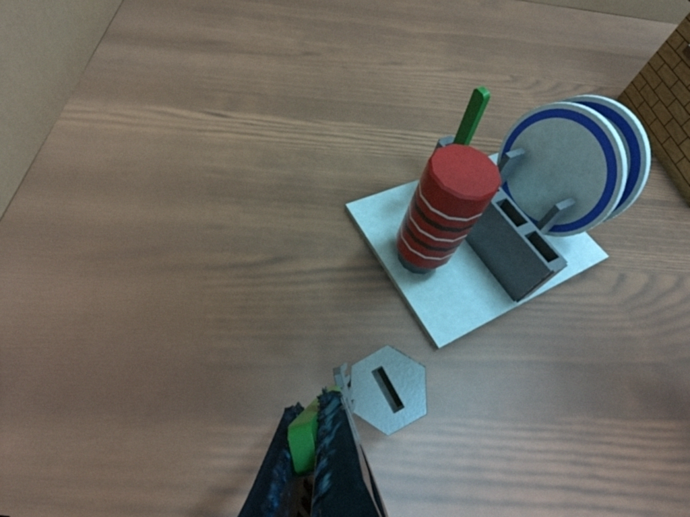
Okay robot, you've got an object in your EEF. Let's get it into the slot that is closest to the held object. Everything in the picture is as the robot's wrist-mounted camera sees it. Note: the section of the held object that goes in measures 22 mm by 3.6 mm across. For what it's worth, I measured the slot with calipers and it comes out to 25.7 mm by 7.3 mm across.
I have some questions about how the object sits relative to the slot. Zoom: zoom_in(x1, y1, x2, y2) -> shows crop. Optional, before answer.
zoom_in(280, 330, 420, 470)
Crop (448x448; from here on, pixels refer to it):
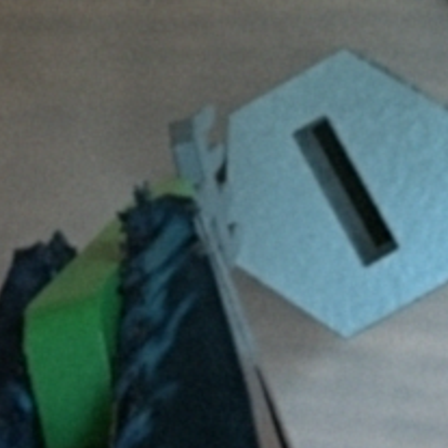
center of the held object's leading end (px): [218, 169]
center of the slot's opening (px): [344, 189]
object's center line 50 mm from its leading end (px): [181, 225]
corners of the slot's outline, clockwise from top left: [290, 133], [325, 113], [400, 248], [364, 269]
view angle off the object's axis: 9°
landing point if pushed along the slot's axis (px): [241, 161]

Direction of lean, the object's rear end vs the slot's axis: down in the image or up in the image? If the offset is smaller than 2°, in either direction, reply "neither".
down

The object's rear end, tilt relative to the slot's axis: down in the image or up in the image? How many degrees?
down, 4°

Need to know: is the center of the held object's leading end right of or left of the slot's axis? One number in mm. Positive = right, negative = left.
-18.5

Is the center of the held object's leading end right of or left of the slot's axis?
left

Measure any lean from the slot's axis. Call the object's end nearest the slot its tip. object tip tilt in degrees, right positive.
-6

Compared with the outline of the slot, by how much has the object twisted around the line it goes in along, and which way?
Clockwise, 15°.

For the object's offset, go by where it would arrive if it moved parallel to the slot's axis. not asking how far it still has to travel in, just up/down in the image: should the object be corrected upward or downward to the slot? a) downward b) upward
a

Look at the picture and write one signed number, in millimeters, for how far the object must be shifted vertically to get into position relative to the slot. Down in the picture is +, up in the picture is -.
+4.5 mm
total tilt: 7°
